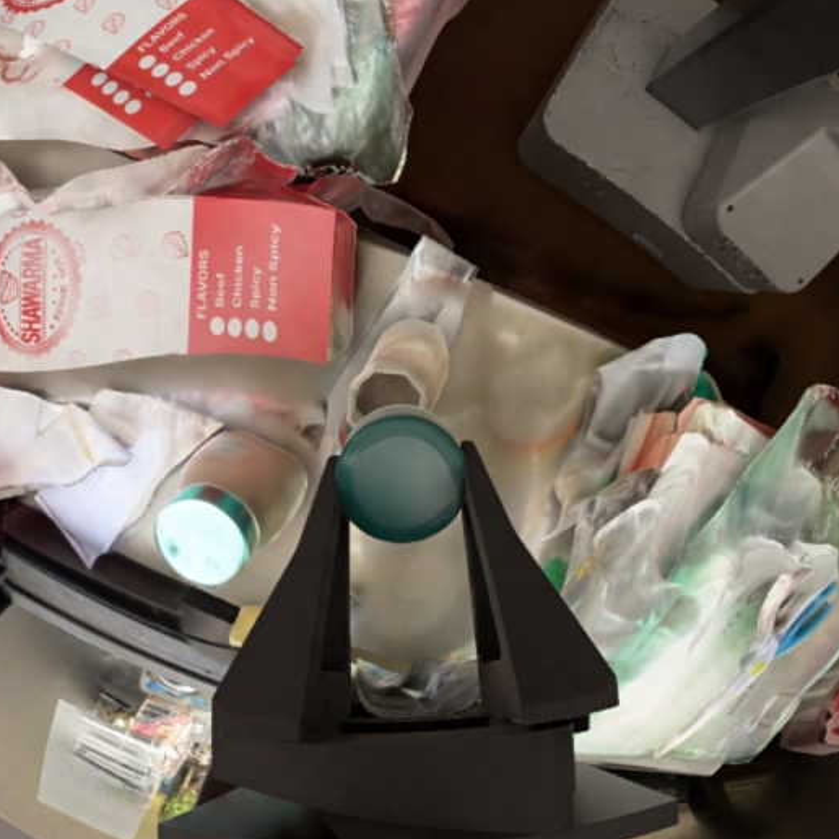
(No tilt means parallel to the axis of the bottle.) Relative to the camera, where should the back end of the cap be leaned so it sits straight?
Away from the camera
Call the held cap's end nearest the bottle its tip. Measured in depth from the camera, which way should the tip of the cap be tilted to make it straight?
Toward the camera
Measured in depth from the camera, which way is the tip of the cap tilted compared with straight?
Away from the camera
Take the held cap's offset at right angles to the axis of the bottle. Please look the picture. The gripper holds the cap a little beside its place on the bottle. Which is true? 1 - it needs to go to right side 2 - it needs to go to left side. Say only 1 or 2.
2
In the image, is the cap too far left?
No
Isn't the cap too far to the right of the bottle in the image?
Yes
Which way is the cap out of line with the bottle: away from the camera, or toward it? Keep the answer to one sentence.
It is out of line away from the camera.
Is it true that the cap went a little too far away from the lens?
Yes
